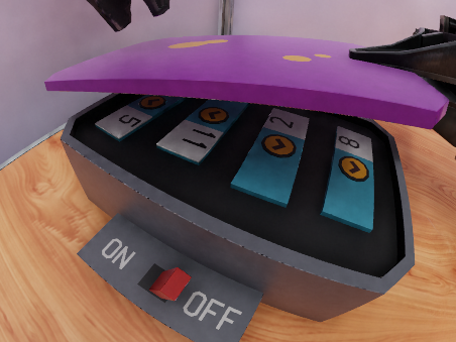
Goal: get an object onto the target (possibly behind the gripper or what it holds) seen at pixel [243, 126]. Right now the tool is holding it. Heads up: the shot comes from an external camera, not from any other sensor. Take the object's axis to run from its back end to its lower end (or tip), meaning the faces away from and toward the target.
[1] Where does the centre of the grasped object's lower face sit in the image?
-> (227, 56)

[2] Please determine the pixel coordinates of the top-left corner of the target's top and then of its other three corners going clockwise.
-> (48, 130), (171, 63), (391, 126), (414, 300)

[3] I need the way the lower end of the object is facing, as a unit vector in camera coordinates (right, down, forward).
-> [0.07, 0.86, 0.50]

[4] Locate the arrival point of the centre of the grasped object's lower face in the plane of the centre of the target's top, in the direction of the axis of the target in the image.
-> (223, 106)

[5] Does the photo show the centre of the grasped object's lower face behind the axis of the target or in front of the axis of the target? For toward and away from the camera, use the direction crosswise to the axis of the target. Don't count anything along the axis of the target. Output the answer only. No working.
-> Behind

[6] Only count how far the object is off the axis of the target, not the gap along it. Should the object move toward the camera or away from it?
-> toward

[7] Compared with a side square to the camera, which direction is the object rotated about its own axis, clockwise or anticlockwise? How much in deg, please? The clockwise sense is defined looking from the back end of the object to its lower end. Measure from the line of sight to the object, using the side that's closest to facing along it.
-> 19° clockwise

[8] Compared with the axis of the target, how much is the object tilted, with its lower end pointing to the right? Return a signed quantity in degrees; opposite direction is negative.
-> +7

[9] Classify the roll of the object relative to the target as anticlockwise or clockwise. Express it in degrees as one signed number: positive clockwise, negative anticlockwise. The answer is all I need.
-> -7

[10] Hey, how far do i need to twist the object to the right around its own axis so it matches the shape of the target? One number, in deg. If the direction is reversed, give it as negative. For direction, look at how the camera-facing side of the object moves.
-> -7

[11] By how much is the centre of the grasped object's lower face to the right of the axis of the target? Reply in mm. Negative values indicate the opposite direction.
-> -13.0

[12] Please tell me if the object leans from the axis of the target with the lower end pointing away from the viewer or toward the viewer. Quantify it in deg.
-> 5° toward

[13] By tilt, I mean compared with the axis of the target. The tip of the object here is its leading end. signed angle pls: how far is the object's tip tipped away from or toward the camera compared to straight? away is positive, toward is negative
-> -5°

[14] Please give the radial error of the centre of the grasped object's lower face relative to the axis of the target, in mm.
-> 25.0
